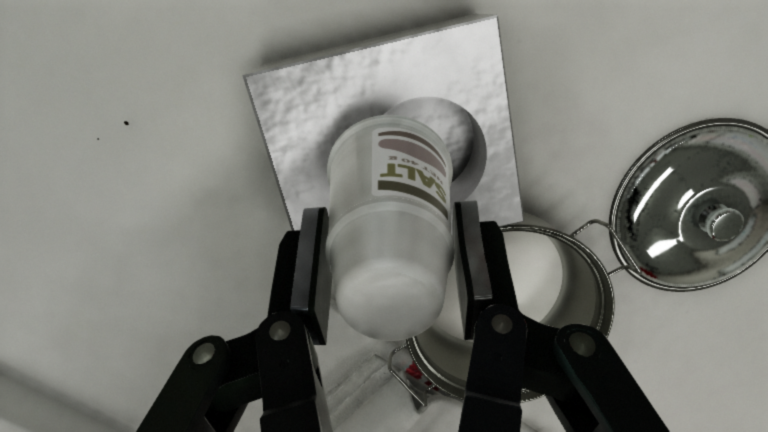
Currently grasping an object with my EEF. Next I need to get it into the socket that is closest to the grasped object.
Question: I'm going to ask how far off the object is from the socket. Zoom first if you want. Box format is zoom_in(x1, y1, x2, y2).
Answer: zoom_in(210, 0, 590, 380)
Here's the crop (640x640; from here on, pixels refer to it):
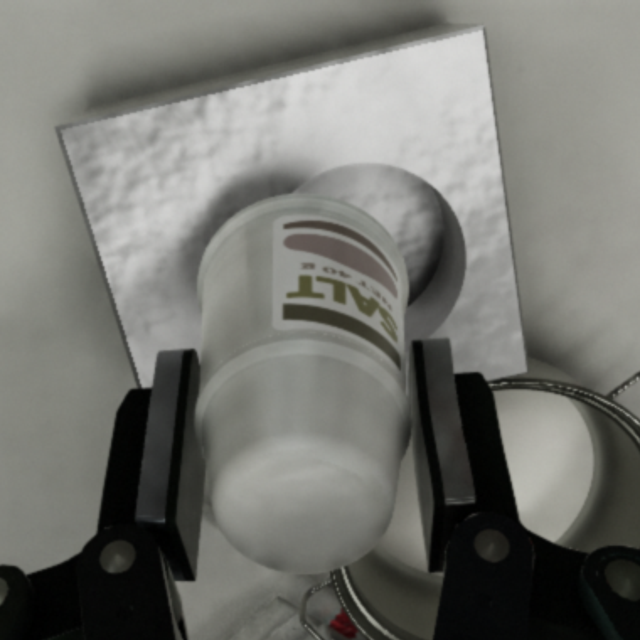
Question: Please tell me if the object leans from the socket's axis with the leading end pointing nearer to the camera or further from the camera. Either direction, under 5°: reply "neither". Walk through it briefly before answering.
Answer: Leading end at (302, 289)
50 mm back along its center line: (299, 437)
If it were straight, that would be at (316, 379)
The difference has a component of 54.1 px further from the camera
At about 5.41 px/mm, that's 54.1 / 5.41 = 10.0 mm
Its rear end leans asin(10.0 / 50) = 12° that way, so its leading end points nearer to the camera
Answer: nearer
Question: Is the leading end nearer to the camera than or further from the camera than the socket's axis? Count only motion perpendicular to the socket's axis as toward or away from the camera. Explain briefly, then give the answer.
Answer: Leading end at (302, 289), socket at (363, 267)
Gap along the axis ≈ 19.8 mm
Pushed straight in, it lands at (298, 265)
Its miss has a component of 20.3 px nearer to the camera
Scale that way ≈ 4.02 px/mm
Offset = 20.3 / 4.02 = 5.0 mm
Answer: nearer
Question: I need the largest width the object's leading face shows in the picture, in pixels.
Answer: 209 px
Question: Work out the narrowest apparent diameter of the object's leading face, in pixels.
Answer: 181 px
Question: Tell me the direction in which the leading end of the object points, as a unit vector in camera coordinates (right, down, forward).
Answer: [0.02, -0.57, 0.82]
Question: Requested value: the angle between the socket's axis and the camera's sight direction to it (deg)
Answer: 17°
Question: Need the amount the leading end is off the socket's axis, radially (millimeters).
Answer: 15.6 mm
